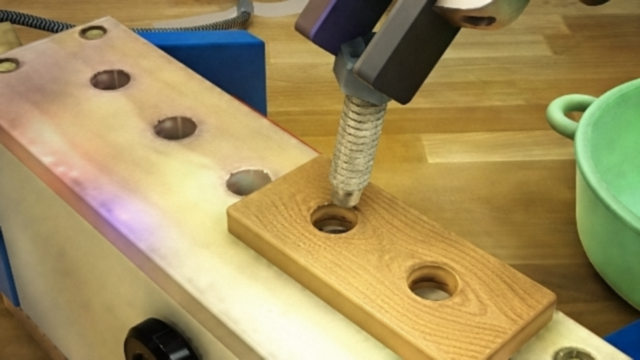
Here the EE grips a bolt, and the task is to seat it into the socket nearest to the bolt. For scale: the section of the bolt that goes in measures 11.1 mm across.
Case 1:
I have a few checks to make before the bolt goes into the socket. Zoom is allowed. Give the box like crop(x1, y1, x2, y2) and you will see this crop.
crop(230, 50, 460, 280)
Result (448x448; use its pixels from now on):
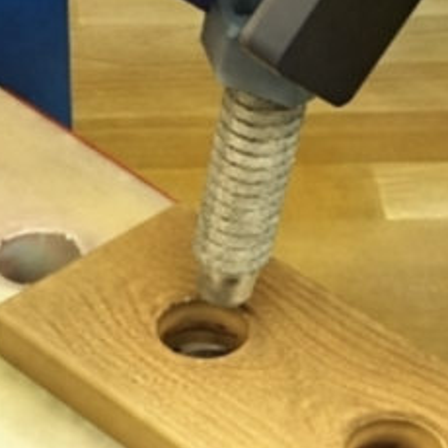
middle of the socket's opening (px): (203, 326)
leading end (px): (222, 289)
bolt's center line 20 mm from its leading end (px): (245, 185)
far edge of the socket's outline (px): (204, 297)
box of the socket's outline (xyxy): [156, 298, 250, 357]
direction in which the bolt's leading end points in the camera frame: [-0.14, 0.74, 0.66]
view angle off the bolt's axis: 48 degrees
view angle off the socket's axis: 50 degrees
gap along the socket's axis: 3.3 mm
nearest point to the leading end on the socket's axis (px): (203, 309)
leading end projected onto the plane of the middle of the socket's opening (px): (222, 307)

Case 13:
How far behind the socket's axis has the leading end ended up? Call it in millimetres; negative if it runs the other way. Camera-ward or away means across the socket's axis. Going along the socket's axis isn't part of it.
4.6

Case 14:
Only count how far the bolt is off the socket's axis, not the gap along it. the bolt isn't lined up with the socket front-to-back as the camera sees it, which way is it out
back, away from the camera

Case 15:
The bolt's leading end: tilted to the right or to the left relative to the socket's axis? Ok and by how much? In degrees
8 degrees left

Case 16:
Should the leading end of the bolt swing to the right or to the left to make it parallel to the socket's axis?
right

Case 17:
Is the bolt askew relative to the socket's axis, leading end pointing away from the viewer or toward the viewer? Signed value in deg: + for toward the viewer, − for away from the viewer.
-4

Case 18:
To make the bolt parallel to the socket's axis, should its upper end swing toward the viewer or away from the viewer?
away

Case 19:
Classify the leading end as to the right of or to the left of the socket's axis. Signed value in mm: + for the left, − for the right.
-2.7

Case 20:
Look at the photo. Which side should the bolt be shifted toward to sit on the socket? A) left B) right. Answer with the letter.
A
